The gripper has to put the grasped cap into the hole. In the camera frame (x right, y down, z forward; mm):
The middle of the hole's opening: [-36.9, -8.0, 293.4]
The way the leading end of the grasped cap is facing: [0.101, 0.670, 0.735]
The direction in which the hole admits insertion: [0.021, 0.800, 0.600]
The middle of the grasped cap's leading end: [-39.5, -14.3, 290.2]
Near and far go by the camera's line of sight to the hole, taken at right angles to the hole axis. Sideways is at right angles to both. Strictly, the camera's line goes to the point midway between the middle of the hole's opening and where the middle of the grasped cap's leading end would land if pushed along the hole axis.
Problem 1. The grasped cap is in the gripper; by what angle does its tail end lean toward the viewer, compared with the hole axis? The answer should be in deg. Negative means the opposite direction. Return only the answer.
10
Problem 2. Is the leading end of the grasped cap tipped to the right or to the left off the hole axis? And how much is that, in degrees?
6 degrees right
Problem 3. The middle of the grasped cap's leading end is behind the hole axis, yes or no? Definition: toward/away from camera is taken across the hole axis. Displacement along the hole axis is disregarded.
yes
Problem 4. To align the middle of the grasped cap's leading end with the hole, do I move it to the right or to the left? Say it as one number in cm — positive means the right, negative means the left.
0.22
